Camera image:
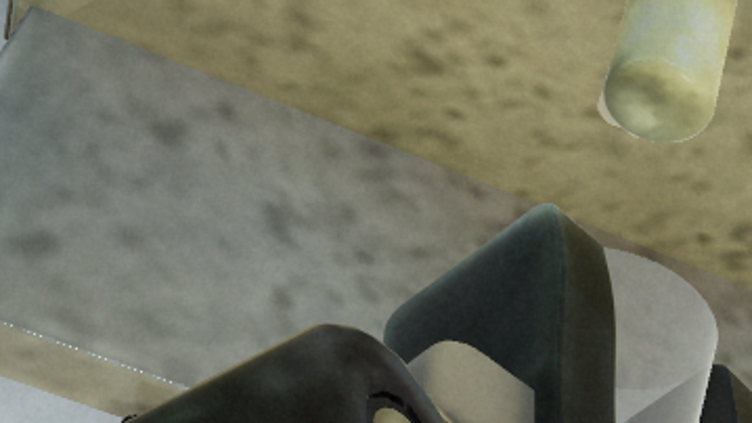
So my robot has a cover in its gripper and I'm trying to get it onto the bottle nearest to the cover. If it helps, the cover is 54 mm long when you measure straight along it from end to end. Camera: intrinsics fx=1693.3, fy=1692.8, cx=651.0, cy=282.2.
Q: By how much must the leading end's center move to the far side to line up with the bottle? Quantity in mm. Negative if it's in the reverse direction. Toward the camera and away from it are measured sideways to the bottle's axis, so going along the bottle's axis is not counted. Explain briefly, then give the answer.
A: Leading end at (610, 320), bottle at (656, 106)
Gap along the axis ≈ 26.7 mm
Pushed straight on, it lands at (654, 135)
Its miss has a component of 29.1 px to the far side
Scale that way ≈ 6.78 px/mm
Offset = 29.1 / 6.78 = 4.3 mm
Final answer: -4.3
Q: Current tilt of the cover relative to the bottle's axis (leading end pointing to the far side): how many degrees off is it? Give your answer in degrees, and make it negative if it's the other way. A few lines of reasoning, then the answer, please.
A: Leading end at (610, 320)
10 mm back along its center line: (589, 400)
If it were straight, that would be at (591, 400)
The difference has a component of 0.3 px to the far side
At about 6.38 px/mm, that's 0.3 / 6.38 = 0.0 mm
Its back end leans asin(0.0 / 10) = 0° that way
Final answer: 0
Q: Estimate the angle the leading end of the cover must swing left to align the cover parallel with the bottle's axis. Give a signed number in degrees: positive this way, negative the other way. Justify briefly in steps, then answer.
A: Leading end at (610, 320)
10 mm back along its center line: (589, 400)
If it were straight, that would be at (591, 400)
The difference has a component of 1.8 px left
At about 10.65 px/mm, that's 1.8 / 10.65 = 0.2 mm
Its back end leans asin(0.2 / 10) = 1° that way, so its leading end points right
Final answer: 1
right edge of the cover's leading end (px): (716, 347)
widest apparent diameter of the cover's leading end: 218 px
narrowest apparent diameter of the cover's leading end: 135 px
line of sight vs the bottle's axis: 43°
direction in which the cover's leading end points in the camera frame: [0.18, -0.74, 0.65]
